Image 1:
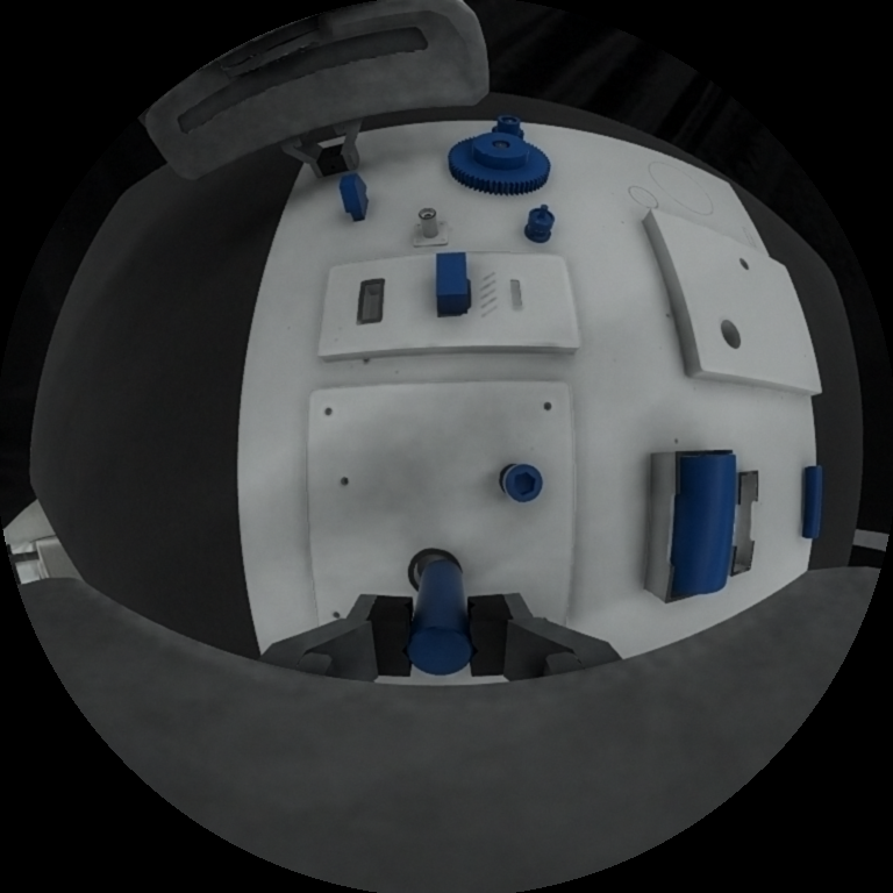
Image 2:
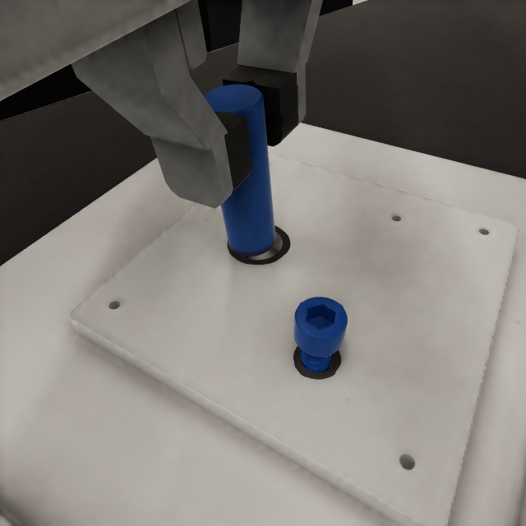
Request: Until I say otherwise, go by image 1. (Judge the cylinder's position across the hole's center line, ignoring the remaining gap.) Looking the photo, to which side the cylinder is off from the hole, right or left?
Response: Right

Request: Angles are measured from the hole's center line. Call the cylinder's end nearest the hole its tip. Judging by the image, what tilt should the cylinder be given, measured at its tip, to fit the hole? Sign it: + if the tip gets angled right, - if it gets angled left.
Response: 4°

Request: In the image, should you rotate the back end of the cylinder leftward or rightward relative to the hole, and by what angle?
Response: Leftward, 4°

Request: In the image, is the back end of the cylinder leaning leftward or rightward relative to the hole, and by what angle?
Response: Rightward, 4°
